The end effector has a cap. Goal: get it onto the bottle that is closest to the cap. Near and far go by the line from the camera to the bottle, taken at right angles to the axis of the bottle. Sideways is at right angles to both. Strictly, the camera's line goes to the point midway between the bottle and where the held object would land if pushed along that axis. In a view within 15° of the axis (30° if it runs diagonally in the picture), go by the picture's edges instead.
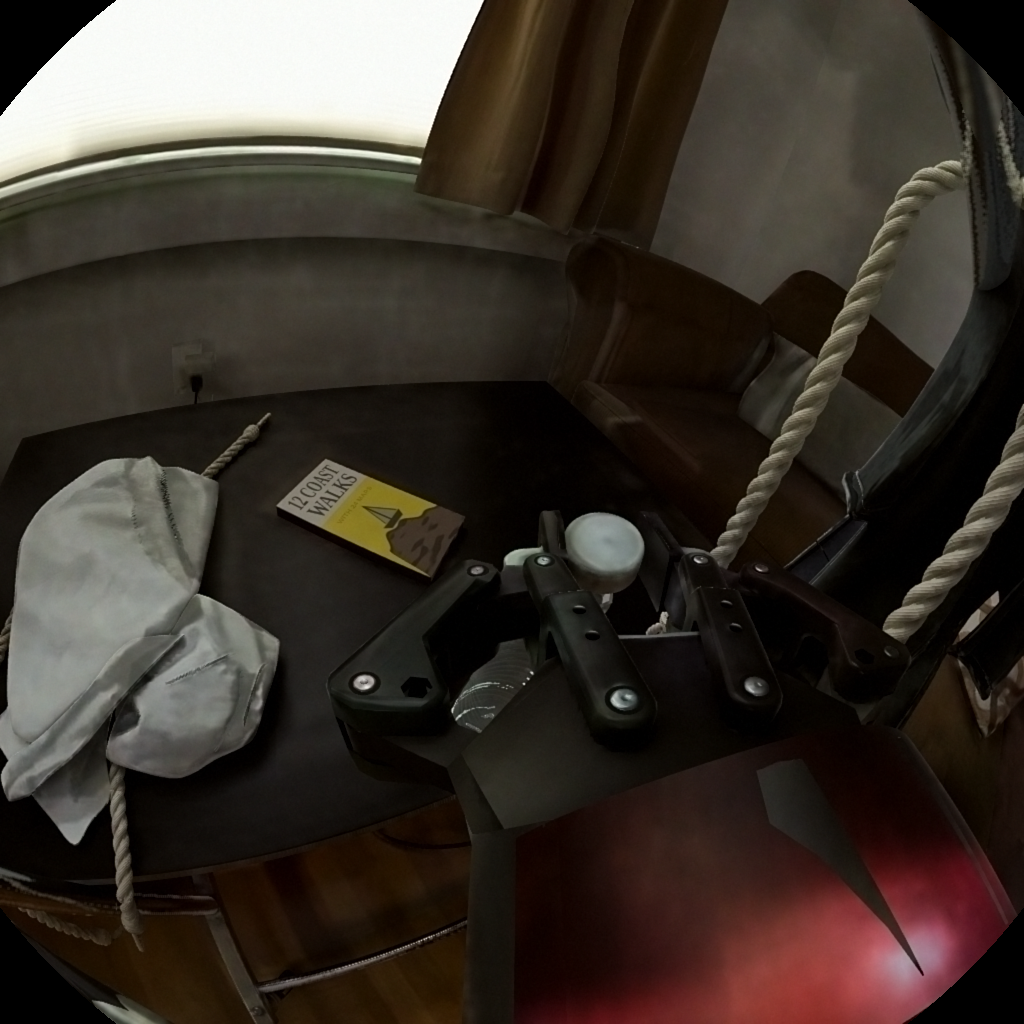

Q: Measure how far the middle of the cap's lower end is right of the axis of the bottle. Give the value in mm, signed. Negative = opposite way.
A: -0.9
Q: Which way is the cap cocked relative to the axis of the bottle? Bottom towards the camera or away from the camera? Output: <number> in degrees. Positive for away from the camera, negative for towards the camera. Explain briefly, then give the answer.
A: Bottom at (599, 561)
10 mm back along its center line: (603, 544)
If it were straight, that would be at (610, 543)
The difference has a component of 3.7 px towards the camera
At about 1.75 px/mm, that's 3.7 / 1.75 = 2.1 mm
Its upper end leans asin(2.1 / 10) = 12° that way, so its bottom points away from the camera
So: +12
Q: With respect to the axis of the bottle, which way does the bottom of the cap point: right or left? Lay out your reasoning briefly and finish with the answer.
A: Bottom at (599, 561)
10 mm back along its center line: (603, 544)
If it were straight, that would be at (610, 543)
The difference has a component of 5.3 px left
At about 2.8 px/mm, that's 5.3 / 2.8 = 1.9 mm
Its upper end leans asin(1.9 / 10) = 11° that way, so its bottom points right
So: Right
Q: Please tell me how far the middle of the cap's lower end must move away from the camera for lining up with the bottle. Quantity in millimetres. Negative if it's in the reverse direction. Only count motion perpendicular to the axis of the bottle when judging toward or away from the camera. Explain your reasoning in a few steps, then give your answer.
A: Bottom at (599, 561), bottle at (587, 585)
Gap along the axis ≈ 18.8 mm
Pushed straight on, it lands at (581, 592)
Its miss has a component of 9.2 px towards the camera
Scale that way ≈ 1.75 px/mm
Offset = 9.2 / 1.75 = 5.3 mm
So: +5.3
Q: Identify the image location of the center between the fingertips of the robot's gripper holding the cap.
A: (597, 534)
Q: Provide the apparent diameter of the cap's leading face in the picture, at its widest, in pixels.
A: 79
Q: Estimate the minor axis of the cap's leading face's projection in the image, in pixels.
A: 62
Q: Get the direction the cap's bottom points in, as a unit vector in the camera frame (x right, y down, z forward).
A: [0.01, 0.69, 0.73]
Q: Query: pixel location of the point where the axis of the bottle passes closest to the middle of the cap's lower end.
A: (606, 554)
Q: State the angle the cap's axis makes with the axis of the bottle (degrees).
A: 16
